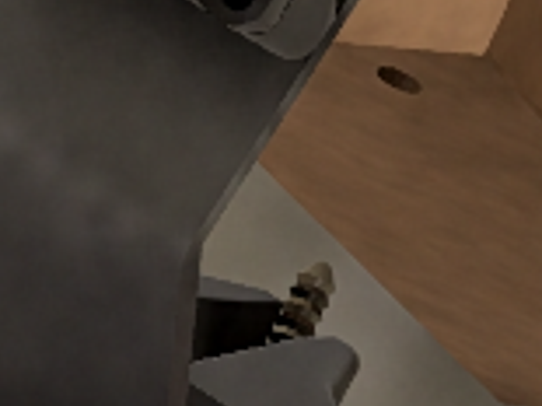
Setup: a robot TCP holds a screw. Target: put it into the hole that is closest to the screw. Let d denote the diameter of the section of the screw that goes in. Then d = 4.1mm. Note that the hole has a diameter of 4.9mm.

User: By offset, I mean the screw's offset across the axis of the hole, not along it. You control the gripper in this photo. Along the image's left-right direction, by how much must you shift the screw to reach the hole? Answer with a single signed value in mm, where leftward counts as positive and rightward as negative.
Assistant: +1.0 mm
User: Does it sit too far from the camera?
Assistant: No.
